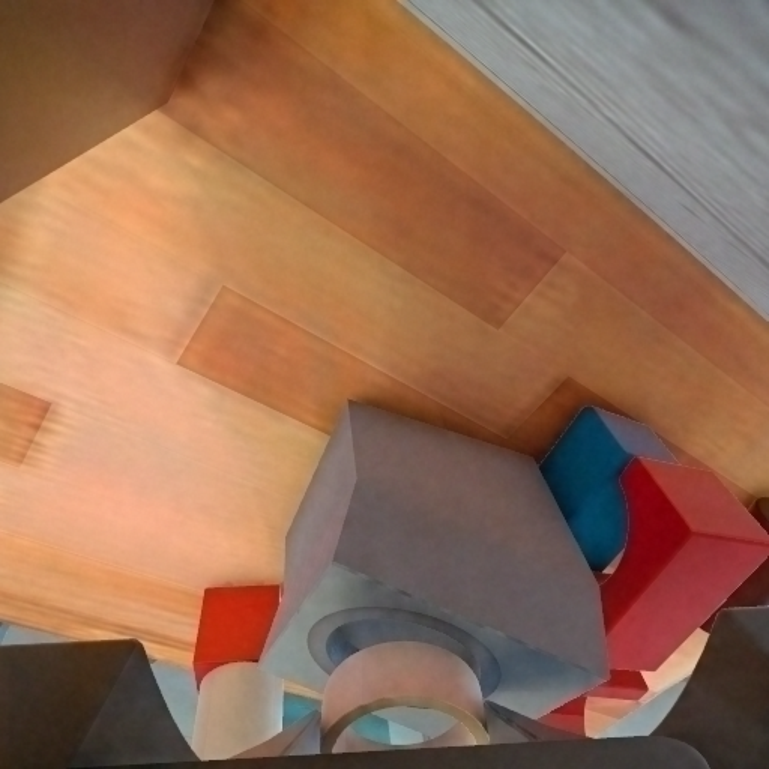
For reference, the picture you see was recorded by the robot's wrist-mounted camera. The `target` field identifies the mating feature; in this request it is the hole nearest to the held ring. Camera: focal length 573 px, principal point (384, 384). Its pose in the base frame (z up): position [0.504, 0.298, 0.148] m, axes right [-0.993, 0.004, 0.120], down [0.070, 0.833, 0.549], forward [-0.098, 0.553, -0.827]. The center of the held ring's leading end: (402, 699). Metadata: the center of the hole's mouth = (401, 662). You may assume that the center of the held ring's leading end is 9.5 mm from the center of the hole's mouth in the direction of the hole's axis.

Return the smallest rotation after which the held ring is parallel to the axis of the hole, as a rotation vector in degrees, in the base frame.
[-15, 11, 4]
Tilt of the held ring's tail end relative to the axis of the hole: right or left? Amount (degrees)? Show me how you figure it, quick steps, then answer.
Leading end at (402, 699)
10 mm back along its center line: (404, 737)
If it were straight, that would be at (395, 742)
The difference has a component of 7.5 px right
At about 4.26 px/mm, that's 7.5 / 4.26 = 1.8 mm
Its tail end leans asin(1.8 / 10) = 10° that way, so its leading end points left
Answer: Right, 10°
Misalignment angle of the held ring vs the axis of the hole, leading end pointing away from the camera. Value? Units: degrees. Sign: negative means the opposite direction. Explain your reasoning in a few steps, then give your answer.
If it were straight, the held ring would be seen about 67° from end-on
It's seen about 51° from end-on
Its tail end leans 67 - 51 = 16° toward the camera, so its leading end points away from the camera
Answer: +16
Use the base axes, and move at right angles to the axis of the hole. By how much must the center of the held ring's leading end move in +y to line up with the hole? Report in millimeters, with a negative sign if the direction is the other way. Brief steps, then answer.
Move right ≈ -1.6 mm, along [-0.95, 0.07, 0.29]
Move away from the camera ≈ 0.8 mm, along [0.05, 0.99, -0.10]
y: -1.6 × 0.07 + 0.8 × 0.99 = 0.7 mm
Answer: +0.7
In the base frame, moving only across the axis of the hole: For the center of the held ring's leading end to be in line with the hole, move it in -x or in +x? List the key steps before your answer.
Move right ≈ -1.6 mm, along [-0.95, 0.07, 0.29]
Move away from the camera ≈ 0.8 mm, along [0.05, 0.99, -0.10]
x: -1.6 × -0.95 + 0.8 × 0.05 = 1.6 mm
Answer: +x
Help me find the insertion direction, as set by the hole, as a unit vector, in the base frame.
[-0.30, -0.08, -0.95]
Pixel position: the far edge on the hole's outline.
(396, 696)
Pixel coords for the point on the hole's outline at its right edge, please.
(479, 679)
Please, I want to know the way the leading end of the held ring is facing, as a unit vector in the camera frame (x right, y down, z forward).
[-0.02, -0.38, 0.92]
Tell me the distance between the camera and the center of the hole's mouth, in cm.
16.9 cm
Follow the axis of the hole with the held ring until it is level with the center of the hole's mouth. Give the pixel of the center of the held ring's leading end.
(407, 662)
